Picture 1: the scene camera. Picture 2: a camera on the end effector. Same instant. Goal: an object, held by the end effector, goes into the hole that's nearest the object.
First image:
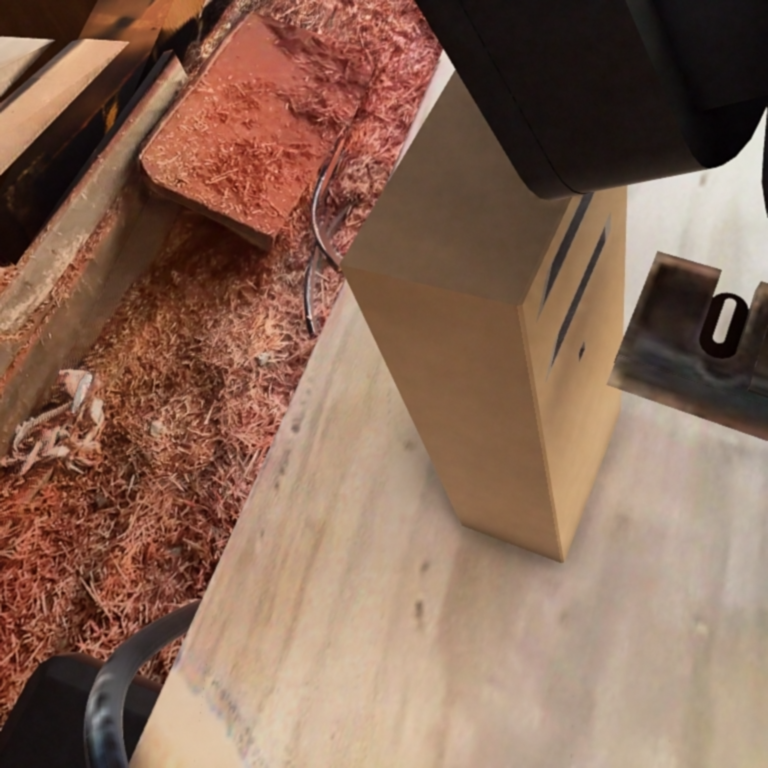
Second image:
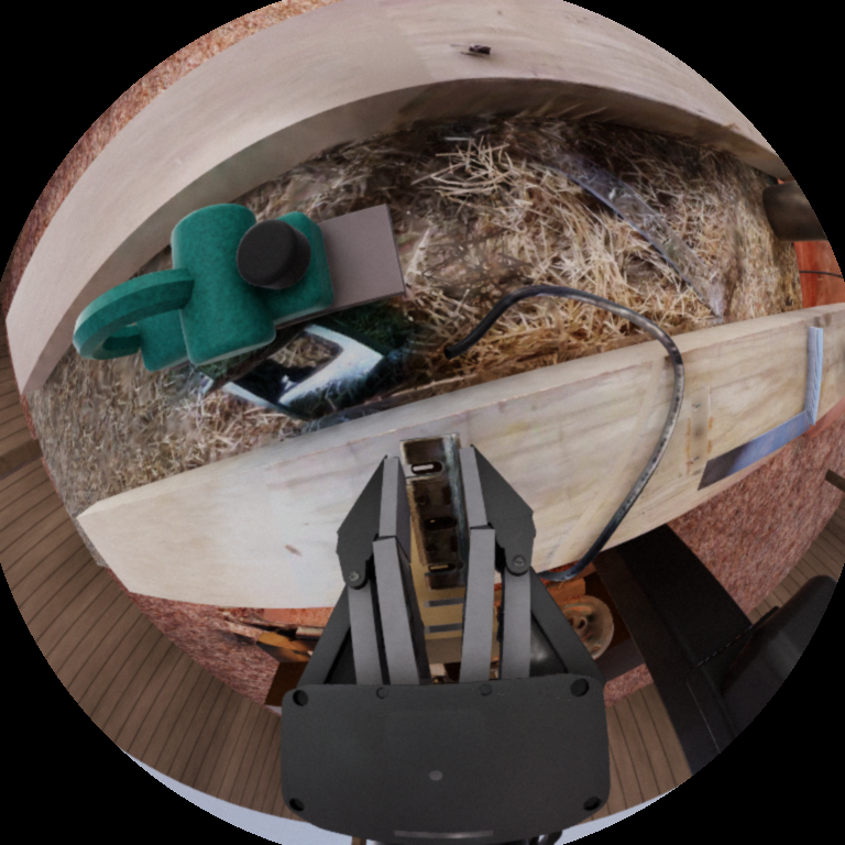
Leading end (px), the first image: [632, 315]
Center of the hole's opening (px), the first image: [578, 295]
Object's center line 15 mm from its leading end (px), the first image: [724, 345]
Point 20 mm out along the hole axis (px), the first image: [703, 322]
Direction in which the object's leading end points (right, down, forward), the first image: [-0.90, -0.35, 0.27]
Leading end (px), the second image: [452, 587]
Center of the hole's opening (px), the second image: [454, 601]
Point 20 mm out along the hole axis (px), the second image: [451, 577]
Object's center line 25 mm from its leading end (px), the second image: [446, 548]
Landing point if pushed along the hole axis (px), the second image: [453, 597]
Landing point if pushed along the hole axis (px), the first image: [580, 303]
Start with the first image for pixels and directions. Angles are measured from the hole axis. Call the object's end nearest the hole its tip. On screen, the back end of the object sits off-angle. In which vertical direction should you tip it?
Up
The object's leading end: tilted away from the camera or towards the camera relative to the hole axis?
Towards
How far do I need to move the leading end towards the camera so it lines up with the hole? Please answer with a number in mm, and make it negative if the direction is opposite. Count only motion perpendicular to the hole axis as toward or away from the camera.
2.6
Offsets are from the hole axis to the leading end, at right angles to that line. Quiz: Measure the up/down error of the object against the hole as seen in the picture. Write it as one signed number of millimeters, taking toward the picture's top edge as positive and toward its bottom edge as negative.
-1.4 mm
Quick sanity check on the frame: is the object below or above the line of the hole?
Below
